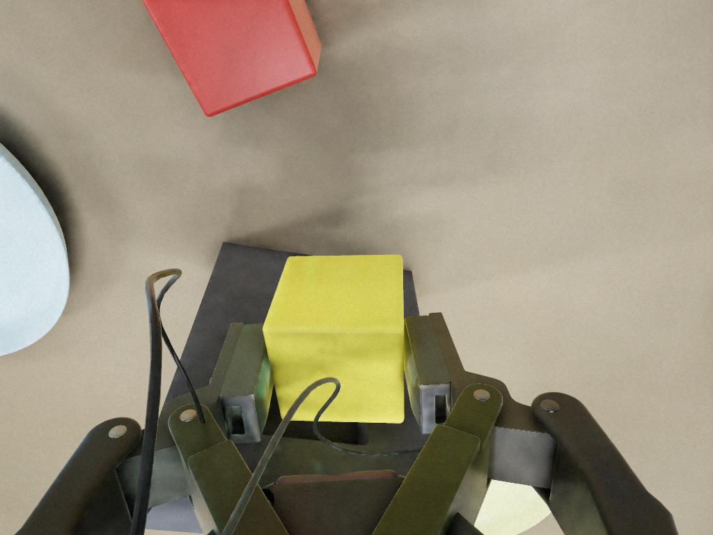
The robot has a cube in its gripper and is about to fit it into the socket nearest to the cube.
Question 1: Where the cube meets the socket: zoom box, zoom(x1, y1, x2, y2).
zoom(170, 160, 530, 520)
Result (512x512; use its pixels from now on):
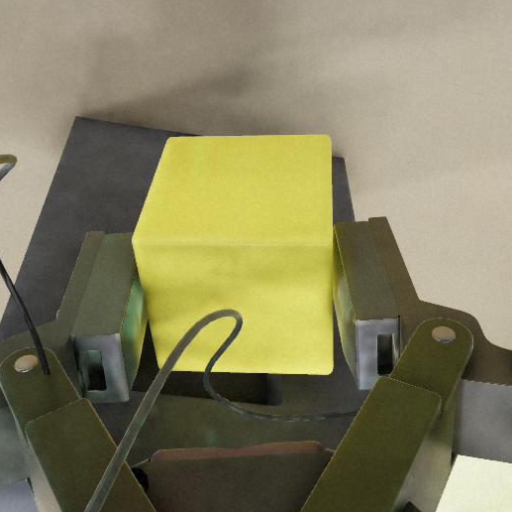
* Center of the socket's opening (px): (195, 322)
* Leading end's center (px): (252, 311)
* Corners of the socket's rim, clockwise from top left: (122, 251), (277, 271), (282, 406), (93, 387)
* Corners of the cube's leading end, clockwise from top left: (186, 257), (331, 257), (332, 377), (158, 374)
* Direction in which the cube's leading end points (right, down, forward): [0.06, 0.83, 0.55]
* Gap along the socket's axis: 8 mm
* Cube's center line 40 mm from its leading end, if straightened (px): (279, 215)
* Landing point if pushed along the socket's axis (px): (247, 328)
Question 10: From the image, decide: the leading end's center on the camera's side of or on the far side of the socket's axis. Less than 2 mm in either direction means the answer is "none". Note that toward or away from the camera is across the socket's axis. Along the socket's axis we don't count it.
Far side
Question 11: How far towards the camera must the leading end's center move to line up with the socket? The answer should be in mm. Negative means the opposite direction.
3
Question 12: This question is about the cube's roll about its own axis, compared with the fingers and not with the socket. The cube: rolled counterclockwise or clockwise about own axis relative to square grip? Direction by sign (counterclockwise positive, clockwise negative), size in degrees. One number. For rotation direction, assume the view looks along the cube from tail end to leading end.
-6
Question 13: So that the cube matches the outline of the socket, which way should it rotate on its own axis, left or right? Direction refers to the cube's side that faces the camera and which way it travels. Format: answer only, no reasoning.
Right
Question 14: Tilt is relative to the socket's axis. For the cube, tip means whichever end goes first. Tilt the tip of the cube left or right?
Left
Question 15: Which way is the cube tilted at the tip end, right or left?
Right
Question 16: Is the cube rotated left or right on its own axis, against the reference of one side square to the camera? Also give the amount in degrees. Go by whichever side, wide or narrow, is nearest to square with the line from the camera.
Left, 9 degrees
